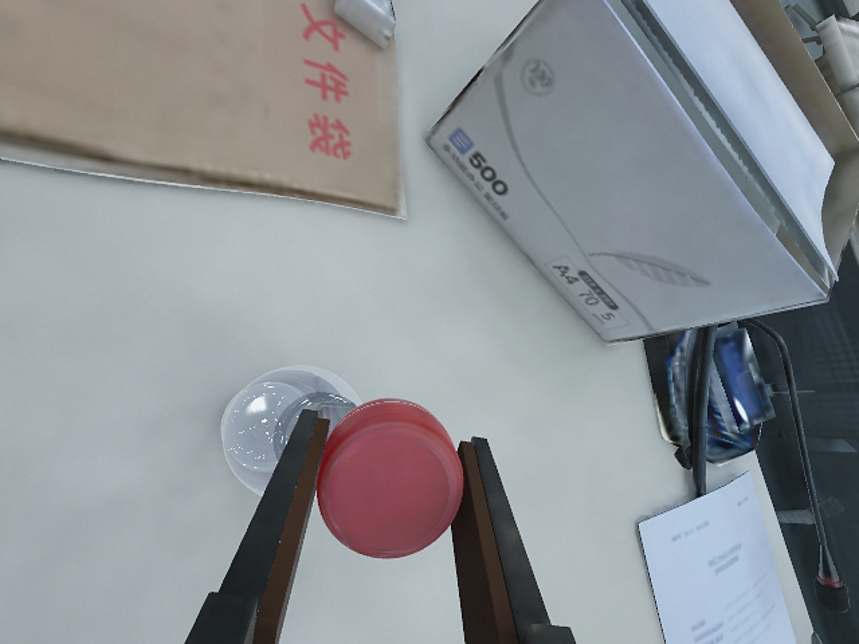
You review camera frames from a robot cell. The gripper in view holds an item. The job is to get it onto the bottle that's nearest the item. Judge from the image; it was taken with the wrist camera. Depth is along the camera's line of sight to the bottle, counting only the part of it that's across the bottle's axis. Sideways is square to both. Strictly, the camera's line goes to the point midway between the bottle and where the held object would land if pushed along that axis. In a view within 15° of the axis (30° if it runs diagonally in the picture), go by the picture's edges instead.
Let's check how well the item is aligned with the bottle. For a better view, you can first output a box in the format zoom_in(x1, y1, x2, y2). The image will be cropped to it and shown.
zoom_in(250, 370, 480, 600)
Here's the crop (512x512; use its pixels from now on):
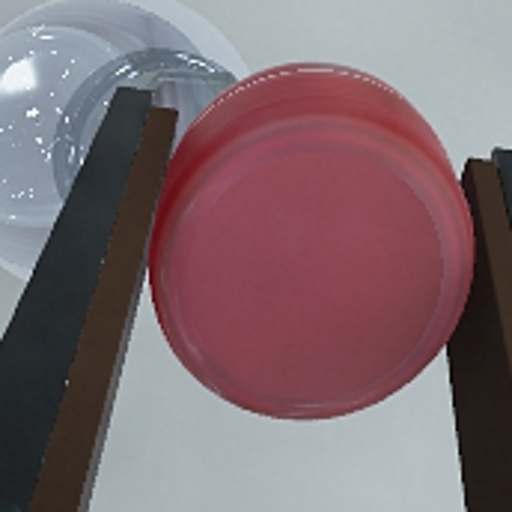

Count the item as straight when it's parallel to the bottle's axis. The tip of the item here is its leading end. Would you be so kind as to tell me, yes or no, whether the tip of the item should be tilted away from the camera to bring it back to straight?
No

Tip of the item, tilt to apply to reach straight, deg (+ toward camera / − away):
13°

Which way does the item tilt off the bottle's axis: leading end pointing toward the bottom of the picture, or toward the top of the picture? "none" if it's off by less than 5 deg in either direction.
Up

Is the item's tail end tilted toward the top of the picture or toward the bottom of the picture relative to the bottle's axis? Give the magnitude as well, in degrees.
Down, 20 deg

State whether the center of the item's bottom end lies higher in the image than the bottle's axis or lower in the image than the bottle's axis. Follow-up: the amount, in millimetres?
Lower, 1.6 mm

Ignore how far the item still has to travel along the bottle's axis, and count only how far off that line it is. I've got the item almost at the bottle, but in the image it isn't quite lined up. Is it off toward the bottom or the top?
bottom

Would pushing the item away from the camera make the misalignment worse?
Yes
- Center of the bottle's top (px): (192, 156)
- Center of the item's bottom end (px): (308, 199)
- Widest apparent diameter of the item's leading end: 287 px
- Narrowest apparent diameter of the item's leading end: 270 px
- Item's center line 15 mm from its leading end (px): (314, 261)
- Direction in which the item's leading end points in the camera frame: [-0.14, -0.08, 0.99]
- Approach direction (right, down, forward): [-0.44, 0.19, 0.88]

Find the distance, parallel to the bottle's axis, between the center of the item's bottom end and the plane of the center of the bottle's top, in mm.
Unclear when looking along the axis: roughly 33 to 50 mm. A side view would settle it.
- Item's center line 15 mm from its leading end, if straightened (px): (361, 214)
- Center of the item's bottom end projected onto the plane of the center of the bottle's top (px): (211, 173)
